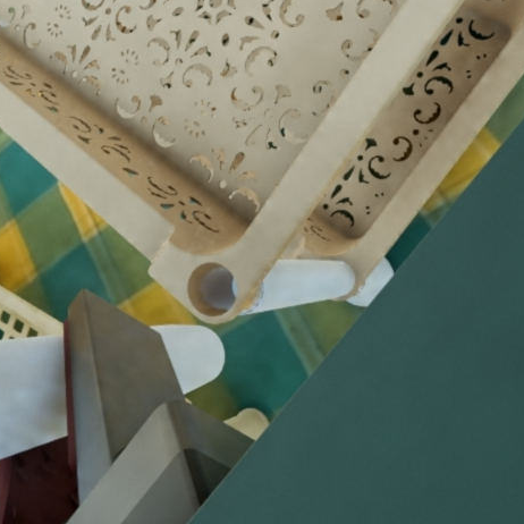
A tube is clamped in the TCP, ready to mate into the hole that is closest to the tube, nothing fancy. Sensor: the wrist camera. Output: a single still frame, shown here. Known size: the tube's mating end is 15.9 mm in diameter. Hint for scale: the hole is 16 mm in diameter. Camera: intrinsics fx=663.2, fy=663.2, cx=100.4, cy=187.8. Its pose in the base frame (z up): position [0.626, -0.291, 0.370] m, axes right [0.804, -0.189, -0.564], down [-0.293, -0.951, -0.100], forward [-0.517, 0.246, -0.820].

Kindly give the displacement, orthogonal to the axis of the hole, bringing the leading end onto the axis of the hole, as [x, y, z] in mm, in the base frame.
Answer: [-1.7, 17.5, 0.0]

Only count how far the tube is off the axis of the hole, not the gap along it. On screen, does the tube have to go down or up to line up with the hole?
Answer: Up

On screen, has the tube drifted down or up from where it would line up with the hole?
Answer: Down

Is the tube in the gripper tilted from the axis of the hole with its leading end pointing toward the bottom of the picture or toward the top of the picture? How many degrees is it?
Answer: 1 degree down

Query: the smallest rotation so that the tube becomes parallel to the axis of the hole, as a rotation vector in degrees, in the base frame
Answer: [1, -5, 0]

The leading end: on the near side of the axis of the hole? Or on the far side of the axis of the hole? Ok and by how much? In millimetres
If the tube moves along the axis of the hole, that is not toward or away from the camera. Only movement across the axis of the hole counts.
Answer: 2.8 mm to the near side

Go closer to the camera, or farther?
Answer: Farther.

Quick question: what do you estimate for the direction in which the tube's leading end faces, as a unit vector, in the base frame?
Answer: [-0.08, -0.01, -1.00]

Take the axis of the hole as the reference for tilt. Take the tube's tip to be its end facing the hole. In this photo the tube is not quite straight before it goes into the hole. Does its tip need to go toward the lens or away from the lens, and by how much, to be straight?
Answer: Toward the lens, 5°

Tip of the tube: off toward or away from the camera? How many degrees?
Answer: Away, 5°

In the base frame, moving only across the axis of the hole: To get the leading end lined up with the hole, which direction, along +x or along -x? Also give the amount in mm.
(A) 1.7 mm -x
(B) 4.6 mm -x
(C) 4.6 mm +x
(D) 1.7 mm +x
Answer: A

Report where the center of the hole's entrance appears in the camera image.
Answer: (211, 289)

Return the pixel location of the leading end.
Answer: (198, 354)

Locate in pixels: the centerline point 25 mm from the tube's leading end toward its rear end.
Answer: (159, 362)

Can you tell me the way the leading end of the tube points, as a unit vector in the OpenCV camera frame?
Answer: [0.50, 0.13, 0.86]

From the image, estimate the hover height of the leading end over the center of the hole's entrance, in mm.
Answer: 21.5

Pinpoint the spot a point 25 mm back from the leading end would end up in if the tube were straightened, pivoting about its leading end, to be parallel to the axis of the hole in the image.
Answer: (151, 365)

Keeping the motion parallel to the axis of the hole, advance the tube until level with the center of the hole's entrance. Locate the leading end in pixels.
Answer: (230, 346)

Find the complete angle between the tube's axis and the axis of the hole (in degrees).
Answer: 5
